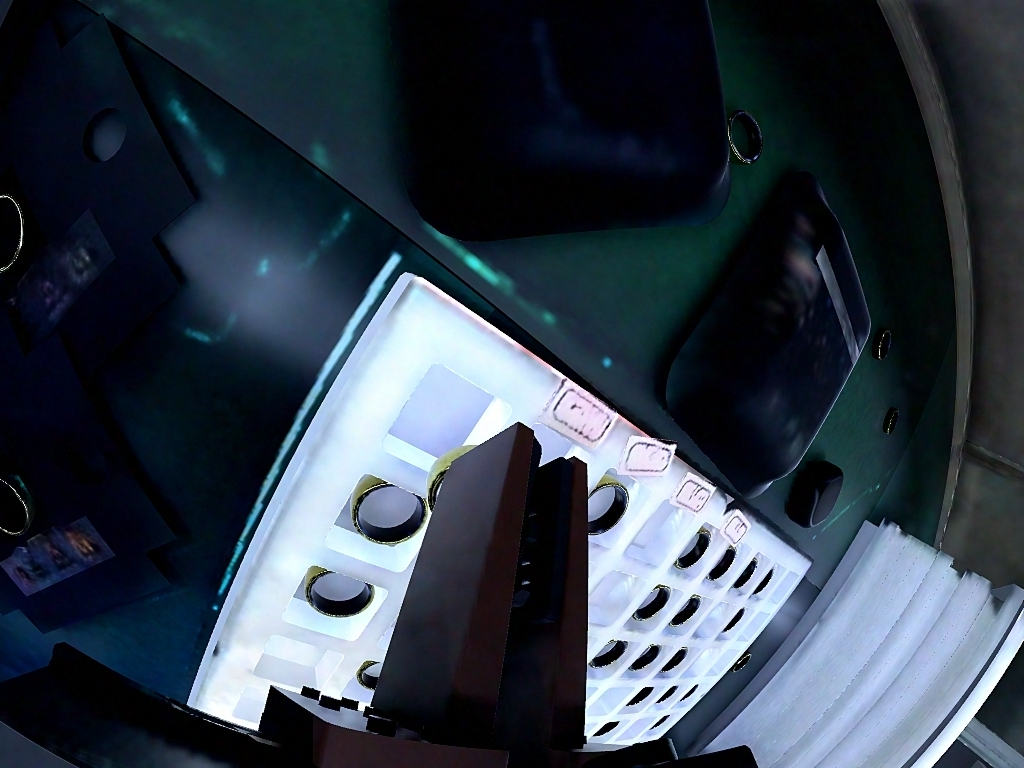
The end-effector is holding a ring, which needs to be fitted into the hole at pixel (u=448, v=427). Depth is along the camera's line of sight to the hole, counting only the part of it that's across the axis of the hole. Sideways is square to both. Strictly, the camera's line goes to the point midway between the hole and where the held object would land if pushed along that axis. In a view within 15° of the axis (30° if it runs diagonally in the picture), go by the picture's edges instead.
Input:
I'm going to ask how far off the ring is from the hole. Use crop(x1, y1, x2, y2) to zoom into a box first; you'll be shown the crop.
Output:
crop(330, 290, 650, 610)
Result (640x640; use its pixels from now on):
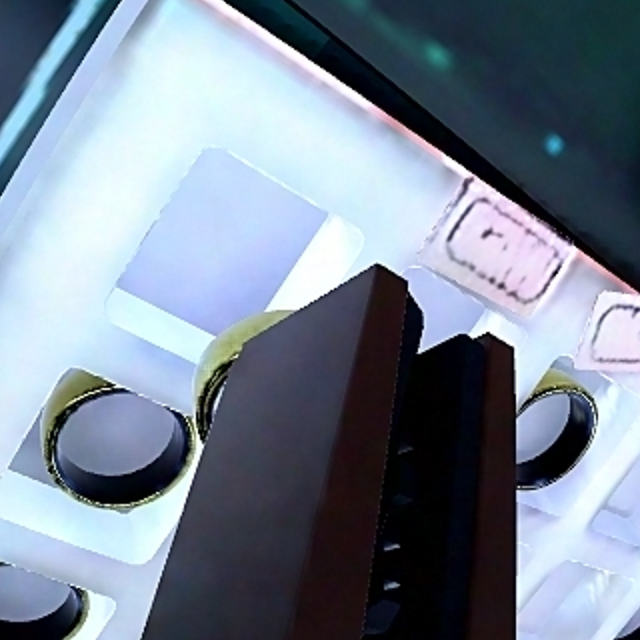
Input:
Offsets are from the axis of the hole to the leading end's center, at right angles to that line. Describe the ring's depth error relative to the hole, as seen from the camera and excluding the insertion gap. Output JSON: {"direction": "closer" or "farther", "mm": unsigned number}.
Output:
{"direction": "farther", "mm": 12.2}
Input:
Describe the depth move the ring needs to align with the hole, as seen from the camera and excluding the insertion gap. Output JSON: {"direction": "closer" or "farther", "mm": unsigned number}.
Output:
{"direction": "closer", "mm": 12.2}
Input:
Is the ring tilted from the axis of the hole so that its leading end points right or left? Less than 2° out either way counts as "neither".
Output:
right
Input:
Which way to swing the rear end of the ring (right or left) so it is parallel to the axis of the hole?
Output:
right
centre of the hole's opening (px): (236, 275)
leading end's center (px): (279, 382)
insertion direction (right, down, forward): [-0.37, -0.30, 0.88]
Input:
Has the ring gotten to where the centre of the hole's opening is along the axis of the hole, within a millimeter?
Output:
no
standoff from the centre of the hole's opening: 9.1 mm
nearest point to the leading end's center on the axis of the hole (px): (254, 303)
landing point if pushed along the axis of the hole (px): (260, 351)
